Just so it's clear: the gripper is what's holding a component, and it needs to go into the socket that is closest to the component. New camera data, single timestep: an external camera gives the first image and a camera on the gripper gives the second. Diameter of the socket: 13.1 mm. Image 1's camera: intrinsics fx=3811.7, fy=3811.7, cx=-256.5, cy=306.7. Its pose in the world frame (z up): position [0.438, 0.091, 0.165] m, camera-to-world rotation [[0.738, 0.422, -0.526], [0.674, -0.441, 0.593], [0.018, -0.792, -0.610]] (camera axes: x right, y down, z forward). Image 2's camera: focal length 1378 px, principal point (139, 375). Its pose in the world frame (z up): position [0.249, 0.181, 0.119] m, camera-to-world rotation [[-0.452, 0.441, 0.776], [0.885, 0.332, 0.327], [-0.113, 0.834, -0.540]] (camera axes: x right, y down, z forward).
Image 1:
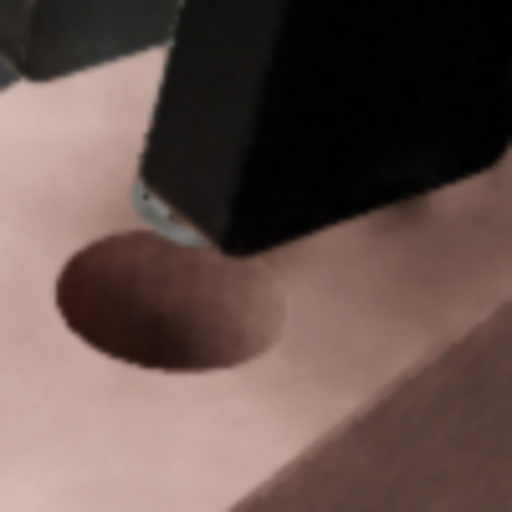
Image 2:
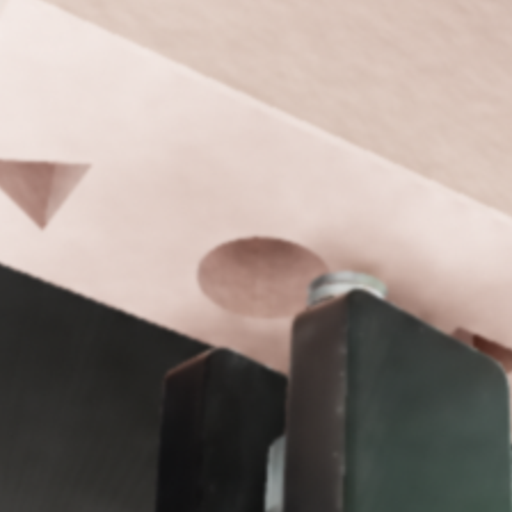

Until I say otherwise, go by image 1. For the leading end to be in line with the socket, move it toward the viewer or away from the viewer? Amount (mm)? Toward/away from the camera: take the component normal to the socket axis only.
8 mm toward
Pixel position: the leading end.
(197, 205)
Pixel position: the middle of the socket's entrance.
(173, 298)
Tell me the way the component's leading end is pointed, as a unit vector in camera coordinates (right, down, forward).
[-0.14, 0.76, 0.63]
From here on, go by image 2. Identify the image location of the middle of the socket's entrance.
(263, 279)
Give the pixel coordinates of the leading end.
(347, 291)
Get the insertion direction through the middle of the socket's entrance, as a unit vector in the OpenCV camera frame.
[0.11, -0.83, 0.54]
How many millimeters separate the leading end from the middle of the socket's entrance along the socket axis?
1 mm
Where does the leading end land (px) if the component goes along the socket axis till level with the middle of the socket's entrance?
(347, 286)
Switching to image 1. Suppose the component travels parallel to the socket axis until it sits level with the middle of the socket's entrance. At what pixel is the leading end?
(196, 215)
